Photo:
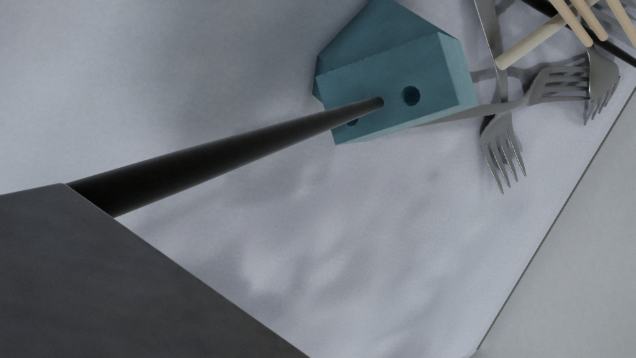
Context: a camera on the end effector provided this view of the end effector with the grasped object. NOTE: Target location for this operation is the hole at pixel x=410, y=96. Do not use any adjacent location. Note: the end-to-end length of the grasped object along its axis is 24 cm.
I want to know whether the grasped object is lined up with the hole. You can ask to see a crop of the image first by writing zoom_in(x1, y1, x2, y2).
zoom_in(340, 70, 440, 170)
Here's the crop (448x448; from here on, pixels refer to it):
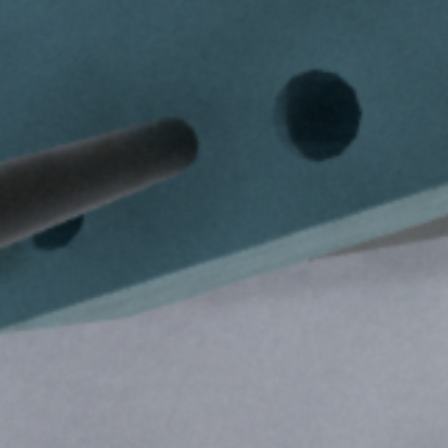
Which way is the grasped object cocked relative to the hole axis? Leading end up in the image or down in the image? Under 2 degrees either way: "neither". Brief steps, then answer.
Leading end at (173, 144)
30 mm back along its center line: (66, 181)
If it were straight, that would be at (46, 141)
The difference has a component of 39.6 px down in the image
At about 14.33 px/mm, that's 39.6 / 14.33 = 2.8 mm
Its rear end leans asin(2.8 / 30) = 5° that way, so its leading end points up in the image
So: Up
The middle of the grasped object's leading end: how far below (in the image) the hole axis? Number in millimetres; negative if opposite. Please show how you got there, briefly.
Leading end at (173, 144), hole at (316, 115)
Gap along the axis ≈ 10.9 mm
Pushed straight in, it lands at (213, 146)
Its miss has a component of 35.2 px down in the image
Scale that way ≈ 12.45 px/mm
Offset = 35.2 / 12.45 = 2.8 mm
So: 2.8
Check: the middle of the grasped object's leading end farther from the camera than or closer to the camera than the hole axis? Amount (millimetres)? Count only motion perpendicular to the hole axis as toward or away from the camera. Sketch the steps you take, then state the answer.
Leading end at (173, 144), hole at (316, 115)
Gap along the axis ≈ 10.9 mm
Pushed straight in, it lands at (213, 146)
Its miss has a component of 101.2 px farther from the camera
Scale that way ≈ 11.97 px/mm
Offset = 101.2 / 11.97 = 8.5 mm
So: 8.5 mm farther
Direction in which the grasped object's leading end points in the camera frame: [0.32, -0.18, 0.93]
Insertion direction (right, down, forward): [0.37, -0.08, 0.92]
